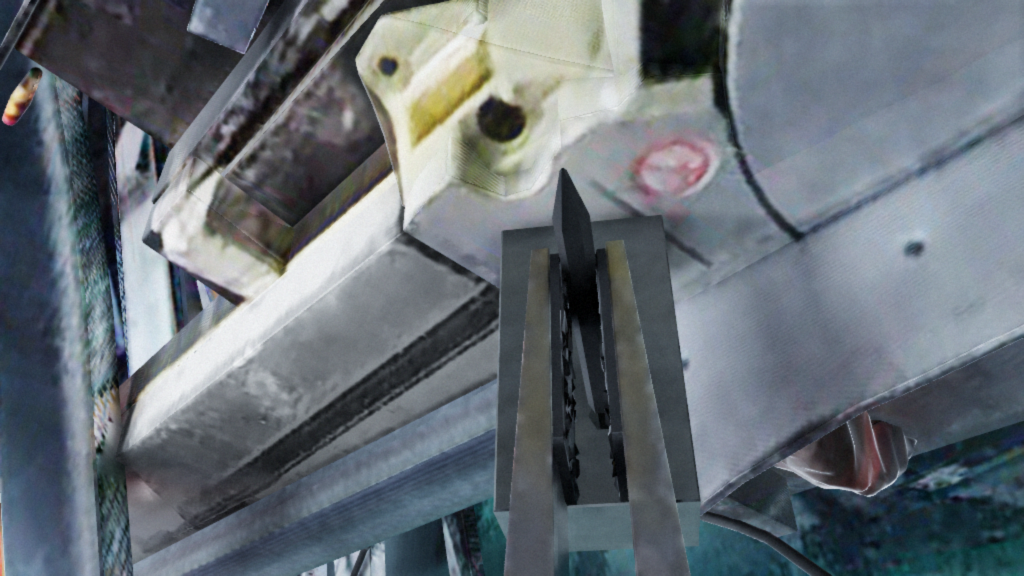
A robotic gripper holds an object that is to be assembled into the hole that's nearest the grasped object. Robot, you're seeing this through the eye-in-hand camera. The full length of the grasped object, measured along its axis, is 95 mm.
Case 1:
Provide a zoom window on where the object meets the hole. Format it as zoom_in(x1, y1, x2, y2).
zoom_in(540, 310, 670, 440)
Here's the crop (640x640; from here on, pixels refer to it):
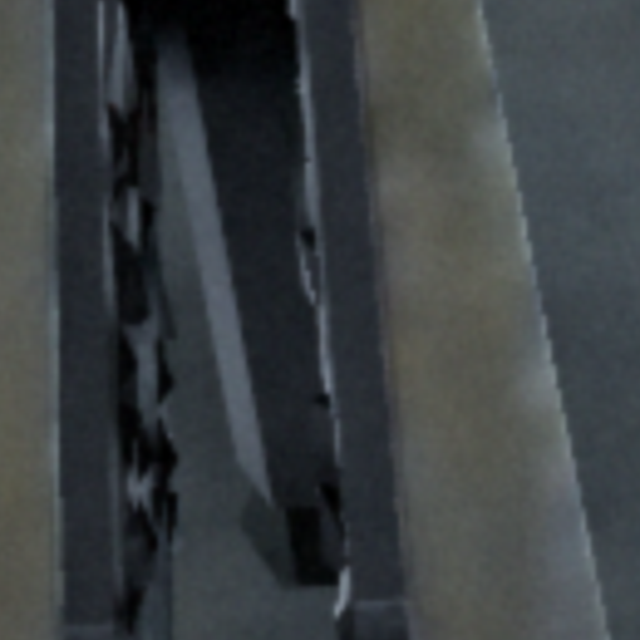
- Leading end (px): (304, 458)
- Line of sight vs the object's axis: 28°
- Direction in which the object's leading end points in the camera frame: [0.17, 0.58, 0.79]
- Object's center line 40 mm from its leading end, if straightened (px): (244, 68)
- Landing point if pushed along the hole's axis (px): (305, 466)
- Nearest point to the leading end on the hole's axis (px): (321, 507)
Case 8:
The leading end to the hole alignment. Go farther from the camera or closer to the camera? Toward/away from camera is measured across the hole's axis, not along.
Closer
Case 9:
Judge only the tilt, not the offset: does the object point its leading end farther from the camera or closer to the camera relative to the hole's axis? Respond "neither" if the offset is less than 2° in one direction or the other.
neither
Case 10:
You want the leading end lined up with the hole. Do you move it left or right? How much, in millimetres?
Right, 0.5 mm
